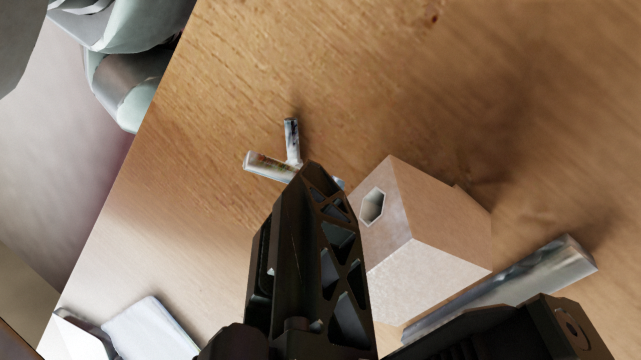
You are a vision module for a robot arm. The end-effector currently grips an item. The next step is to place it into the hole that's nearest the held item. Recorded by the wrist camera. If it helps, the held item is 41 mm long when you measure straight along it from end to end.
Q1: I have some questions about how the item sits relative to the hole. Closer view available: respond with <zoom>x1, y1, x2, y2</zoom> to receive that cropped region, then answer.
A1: <zoom>220, 90, 440, 310</zoom>
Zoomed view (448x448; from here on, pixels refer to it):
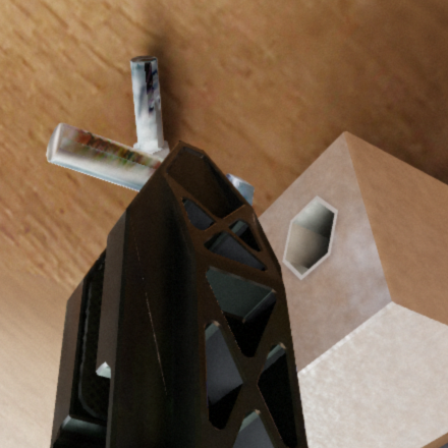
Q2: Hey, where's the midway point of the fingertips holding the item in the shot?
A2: [179, 173]
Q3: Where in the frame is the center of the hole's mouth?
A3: [309, 236]
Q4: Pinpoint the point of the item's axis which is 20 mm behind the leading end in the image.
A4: [155, 176]
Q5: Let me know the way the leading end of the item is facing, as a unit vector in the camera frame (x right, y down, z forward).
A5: [0.83, 0.29, 0.48]
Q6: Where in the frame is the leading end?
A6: [239, 205]
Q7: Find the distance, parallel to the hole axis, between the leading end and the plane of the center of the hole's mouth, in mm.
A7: 19.8 mm
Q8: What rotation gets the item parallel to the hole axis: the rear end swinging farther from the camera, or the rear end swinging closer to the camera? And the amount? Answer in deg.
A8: 5° farther
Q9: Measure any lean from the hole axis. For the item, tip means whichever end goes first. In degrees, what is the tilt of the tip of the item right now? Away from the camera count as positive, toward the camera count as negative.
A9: +5°
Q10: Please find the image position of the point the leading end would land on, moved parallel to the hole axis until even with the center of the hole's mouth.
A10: [313, 238]
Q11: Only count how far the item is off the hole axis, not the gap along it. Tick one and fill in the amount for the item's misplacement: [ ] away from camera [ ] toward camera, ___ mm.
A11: Toward camera, 1.9 mm
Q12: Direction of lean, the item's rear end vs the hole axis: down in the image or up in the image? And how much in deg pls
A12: 4° down
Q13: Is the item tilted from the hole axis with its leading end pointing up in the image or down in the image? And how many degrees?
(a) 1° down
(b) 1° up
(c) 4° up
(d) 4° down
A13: c
